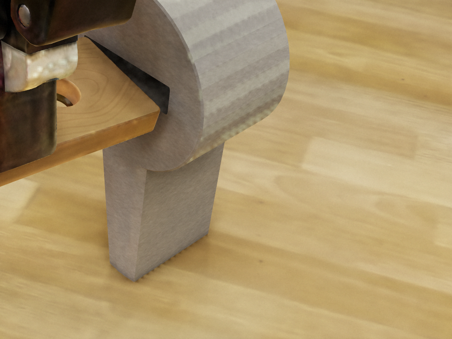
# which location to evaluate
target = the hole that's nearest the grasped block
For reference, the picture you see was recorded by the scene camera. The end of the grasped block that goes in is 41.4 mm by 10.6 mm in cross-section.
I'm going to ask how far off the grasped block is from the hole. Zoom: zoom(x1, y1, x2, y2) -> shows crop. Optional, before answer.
zoom(50, 0, 240, 190)
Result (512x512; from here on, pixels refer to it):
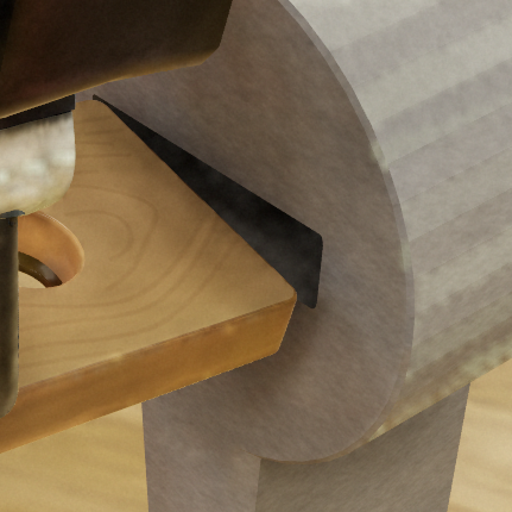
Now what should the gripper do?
Swing the grasped block's rear end 7° toward the bottom of the picture and 4° to the far side, pivoting on its leading end. Twist it 11° counterclockwise, as seen from its rear end. Shift the grasped block 1.4 mm toward the top of the picture and 2.8 mm to the far side. Then guide it straight in.
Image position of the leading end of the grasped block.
(192,217)
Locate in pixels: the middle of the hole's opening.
(201,200)
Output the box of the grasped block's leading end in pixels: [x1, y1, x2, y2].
[85, 91, 308, 351]
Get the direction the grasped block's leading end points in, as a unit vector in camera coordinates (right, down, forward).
[0.68, -0.29, 0.67]
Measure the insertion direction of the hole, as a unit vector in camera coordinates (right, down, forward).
[0.68, -0.42, 0.60]
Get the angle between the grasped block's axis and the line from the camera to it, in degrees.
52
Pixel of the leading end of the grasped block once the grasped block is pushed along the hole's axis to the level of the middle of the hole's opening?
(218,205)
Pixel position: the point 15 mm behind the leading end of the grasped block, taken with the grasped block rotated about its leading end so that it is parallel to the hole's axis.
(97,263)
